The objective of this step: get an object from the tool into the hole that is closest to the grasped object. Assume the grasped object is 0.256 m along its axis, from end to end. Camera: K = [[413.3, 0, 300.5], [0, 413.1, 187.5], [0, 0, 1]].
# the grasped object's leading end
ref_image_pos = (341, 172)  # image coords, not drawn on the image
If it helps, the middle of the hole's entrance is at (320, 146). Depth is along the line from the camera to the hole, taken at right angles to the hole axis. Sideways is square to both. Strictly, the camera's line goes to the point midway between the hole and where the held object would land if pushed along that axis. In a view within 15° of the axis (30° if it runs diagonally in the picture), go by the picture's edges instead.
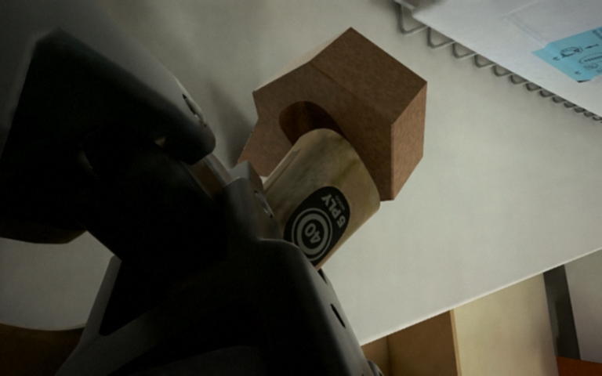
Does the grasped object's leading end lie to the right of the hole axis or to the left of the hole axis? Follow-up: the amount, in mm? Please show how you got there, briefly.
Leading end at (341, 172), hole at (320, 146)
Gap along the axis ≈ 8.5 mm
Pushed straight in, it lands at (353, 157)
Its miss has a component of 32.7 px right
Scale that way ≈ 2.9 px/mm
Offset = 32.7 / 2.9 = 11.3 mm
Answer: Right, 11.3 mm
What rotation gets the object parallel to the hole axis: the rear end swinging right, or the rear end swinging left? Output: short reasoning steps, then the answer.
Leading end at (341, 172)
20 mm back along its center line: (306, 209)
If it were straight, that would be at (308, 212)
The difference has a component of 3.9 px left
At about 3.35 px/mm, that's 3.9 / 3.35 = 1.2 mm
Its rear end leans asin(1.2 / 20) = 3° that way, so its leading end points right
Answer: Right
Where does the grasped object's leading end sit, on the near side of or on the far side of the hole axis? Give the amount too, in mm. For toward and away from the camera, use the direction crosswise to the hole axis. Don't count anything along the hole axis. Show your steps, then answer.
Leading end at (341, 172), hole at (320, 146)
Gap along the axis ≈ 8.5 mm
Pushed straight in, it lands at (353, 157)
Its miss has a component of 13.5 px to the near side
Scale that way ≈ 1.92 px/mm
Offset = 13.5 / 1.92 = 7.0 mm
Answer: Near side, 7.0 mm
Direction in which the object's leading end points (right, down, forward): [0.58, -0.56, 0.59]
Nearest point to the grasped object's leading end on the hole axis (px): (307, 160)
